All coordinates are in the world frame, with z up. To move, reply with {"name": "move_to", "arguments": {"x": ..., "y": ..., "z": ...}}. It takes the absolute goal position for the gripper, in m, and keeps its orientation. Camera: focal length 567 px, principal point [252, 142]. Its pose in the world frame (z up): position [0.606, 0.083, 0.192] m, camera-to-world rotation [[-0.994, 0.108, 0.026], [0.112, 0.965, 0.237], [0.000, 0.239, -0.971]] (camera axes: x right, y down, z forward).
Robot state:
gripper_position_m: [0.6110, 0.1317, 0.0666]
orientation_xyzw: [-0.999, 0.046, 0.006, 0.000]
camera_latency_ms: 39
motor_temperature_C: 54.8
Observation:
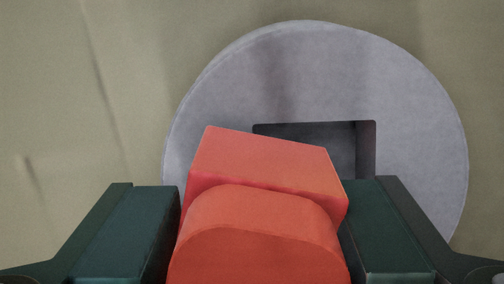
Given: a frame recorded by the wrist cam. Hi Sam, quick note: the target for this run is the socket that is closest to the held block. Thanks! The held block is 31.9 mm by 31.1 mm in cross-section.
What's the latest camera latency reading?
39 ms
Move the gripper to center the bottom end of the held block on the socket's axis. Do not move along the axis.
{"name": "move_to", "arguments": {"x": 0.5943, "y": 0.1338, "z": 0.0666}}
